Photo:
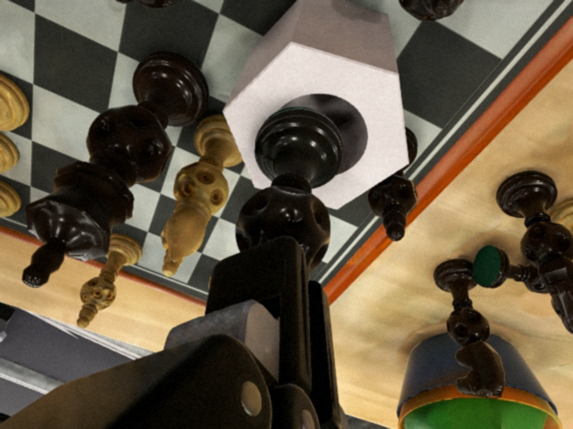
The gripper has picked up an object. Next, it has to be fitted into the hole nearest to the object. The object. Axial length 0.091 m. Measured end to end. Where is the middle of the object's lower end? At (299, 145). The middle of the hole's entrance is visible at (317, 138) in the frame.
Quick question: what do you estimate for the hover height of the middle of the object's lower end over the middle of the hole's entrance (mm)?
1.5
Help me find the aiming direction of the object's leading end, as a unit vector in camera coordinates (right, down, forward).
[0.12, -0.67, 0.74]
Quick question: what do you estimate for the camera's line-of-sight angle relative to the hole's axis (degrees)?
32.1
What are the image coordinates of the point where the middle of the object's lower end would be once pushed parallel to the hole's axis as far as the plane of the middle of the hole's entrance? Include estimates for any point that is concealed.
(299, 143)
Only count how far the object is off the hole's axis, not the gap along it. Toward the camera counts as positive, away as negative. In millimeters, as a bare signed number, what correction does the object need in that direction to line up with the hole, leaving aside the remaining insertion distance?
3.0
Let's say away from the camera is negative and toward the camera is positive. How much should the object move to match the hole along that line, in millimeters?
+3.0 mm
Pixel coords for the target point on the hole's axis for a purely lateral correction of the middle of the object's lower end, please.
(316, 140)
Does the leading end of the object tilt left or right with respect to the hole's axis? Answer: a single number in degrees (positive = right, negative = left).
-0.3
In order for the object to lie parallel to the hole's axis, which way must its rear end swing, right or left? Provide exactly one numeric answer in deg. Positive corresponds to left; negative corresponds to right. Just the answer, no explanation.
0.3
